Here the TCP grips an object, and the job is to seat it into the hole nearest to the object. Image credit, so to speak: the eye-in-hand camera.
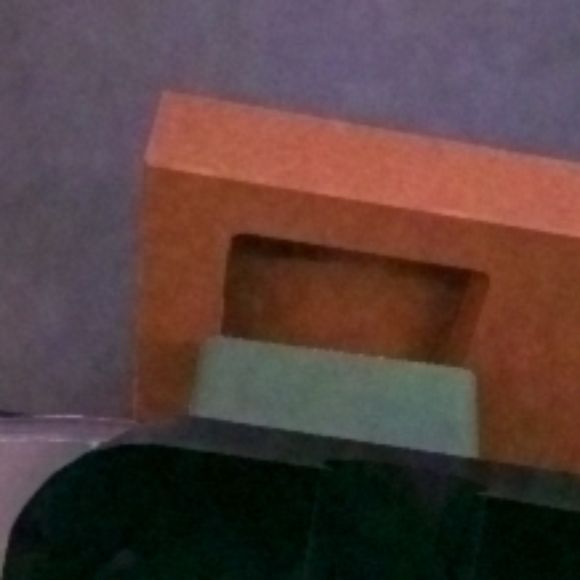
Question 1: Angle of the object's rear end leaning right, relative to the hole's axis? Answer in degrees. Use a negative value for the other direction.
-1
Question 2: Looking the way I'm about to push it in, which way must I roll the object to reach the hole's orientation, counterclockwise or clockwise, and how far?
Clockwise, 2°.
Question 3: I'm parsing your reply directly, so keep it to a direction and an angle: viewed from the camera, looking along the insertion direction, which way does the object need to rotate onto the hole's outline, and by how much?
clockwise 2°
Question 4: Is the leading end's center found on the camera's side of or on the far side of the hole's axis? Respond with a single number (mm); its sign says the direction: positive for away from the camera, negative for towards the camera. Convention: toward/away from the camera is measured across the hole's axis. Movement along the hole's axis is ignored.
1.9
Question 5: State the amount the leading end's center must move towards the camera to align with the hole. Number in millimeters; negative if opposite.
1.9
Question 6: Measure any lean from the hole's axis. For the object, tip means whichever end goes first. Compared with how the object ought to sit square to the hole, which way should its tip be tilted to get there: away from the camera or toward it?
Away from the camera
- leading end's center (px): (325, 436)
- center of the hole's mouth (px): (341, 352)
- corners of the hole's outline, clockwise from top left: (229, 230), (494, 273), (433, 453), (207, 422)
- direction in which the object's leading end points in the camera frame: [0.04, -0.79, 0.62]
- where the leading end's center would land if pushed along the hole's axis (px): (329, 361)
